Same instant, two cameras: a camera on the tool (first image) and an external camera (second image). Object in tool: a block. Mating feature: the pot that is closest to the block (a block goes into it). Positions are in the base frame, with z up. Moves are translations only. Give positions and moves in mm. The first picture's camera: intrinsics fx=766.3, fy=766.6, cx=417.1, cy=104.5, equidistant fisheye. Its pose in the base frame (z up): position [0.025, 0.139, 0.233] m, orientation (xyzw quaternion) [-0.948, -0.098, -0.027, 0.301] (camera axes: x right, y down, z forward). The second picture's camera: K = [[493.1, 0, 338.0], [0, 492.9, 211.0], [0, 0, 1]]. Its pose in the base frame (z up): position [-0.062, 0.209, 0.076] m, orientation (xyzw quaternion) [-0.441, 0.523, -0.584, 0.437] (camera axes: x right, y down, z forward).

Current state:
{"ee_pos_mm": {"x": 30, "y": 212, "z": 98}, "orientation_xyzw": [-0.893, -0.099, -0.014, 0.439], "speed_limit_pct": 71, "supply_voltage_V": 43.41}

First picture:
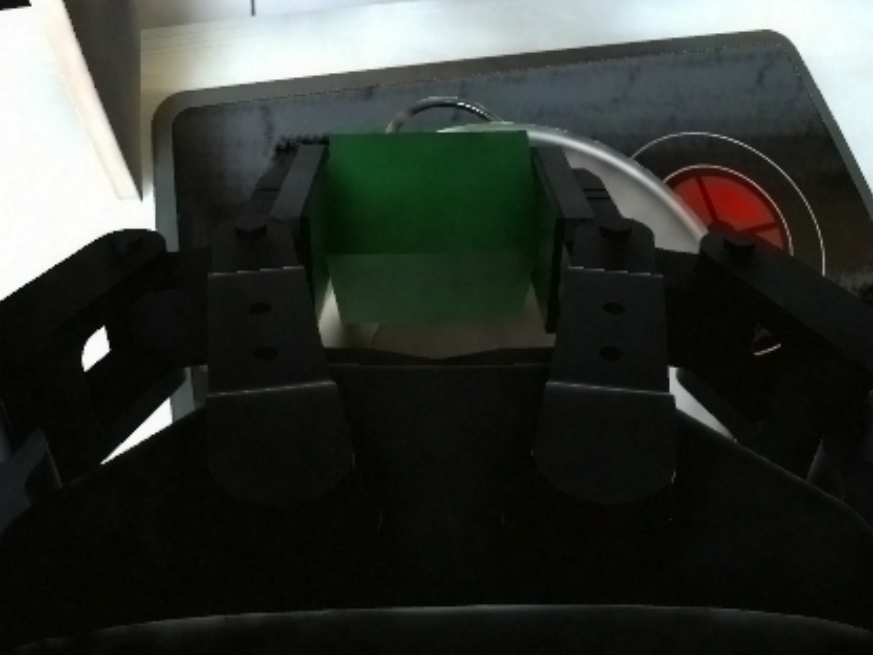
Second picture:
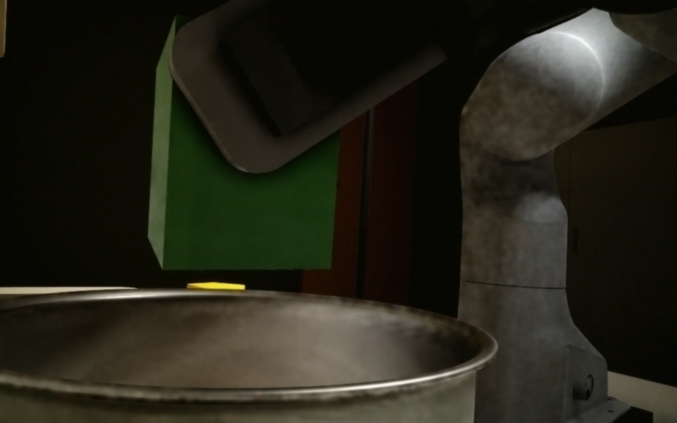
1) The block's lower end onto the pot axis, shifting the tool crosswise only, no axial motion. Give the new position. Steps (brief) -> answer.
Now at {"x": 30, "y": 212, "z": 98}
Move by {"x": 29, "y": -4, "z": 0}
x: 30 + 29 = 59
y: 212 - 4 = 208
z: 98 + 0 = 98
Answer: {"x": 59, "y": 208, "z": 98}
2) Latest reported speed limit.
71%
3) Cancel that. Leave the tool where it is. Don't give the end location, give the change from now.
{"x": 0, "y": 0, "z": 0}
